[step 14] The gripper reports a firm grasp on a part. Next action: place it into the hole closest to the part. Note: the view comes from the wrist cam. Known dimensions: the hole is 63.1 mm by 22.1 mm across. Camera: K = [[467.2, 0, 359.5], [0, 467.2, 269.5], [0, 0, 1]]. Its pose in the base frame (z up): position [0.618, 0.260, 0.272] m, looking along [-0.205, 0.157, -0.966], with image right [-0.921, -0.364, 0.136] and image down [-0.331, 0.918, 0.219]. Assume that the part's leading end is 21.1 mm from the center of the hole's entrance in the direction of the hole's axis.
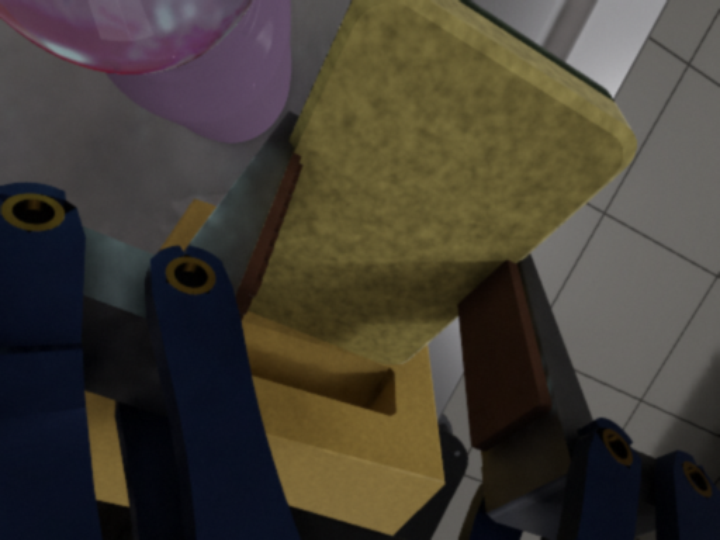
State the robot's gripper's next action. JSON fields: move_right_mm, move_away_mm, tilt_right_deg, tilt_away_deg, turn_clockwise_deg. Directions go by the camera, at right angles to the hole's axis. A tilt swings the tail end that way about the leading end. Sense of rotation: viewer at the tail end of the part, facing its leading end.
{"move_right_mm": 6.6, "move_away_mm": -1.4, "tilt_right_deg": -7, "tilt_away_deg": 9, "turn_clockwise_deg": -1}
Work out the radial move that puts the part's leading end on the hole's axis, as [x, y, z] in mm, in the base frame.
[-6.1, 1.2, 2.6]
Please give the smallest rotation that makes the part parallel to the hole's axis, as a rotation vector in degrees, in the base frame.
[10, 2, 4]
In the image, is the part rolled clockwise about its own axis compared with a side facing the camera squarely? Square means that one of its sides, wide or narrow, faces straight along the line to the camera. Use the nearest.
No
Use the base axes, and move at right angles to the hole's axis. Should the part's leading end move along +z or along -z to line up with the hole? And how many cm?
+z, 0.26 cm
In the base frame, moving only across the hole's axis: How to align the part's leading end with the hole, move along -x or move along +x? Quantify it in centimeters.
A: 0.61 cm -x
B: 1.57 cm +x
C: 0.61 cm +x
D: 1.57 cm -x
A
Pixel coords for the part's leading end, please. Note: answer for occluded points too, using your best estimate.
[318, 314]
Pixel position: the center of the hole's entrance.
[313, 366]
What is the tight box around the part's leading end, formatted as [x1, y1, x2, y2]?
[224, 258, 395, 370]
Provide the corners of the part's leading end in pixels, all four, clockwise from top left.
[244, 258], [395, 322], [391, 370], [224, 304]
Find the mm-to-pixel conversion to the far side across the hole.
2.1
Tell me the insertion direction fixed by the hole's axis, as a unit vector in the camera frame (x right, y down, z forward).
[-0.39, 0.74, 0.55]
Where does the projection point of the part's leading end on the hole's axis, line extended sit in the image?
[334, 326]
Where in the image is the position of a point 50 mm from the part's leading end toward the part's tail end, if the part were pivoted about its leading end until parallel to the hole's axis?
[381, 185]
